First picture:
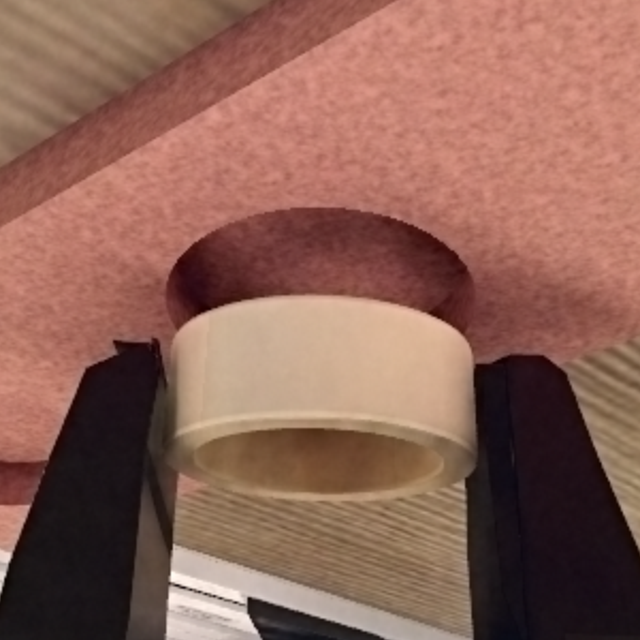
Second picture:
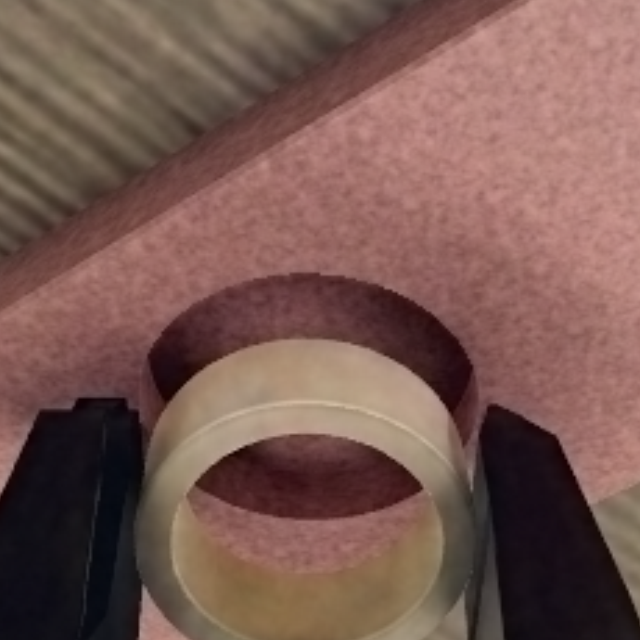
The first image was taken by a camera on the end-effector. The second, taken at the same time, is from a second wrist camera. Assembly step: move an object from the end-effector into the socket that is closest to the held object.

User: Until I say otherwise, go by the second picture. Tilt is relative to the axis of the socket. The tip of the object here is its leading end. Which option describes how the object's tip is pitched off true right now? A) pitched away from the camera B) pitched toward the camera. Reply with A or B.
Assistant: A
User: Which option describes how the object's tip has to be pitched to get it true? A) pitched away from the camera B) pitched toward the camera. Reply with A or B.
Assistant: B
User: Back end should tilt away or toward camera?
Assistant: away
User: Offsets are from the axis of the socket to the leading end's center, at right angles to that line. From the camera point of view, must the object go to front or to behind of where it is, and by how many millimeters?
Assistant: To front, 2.8 mm
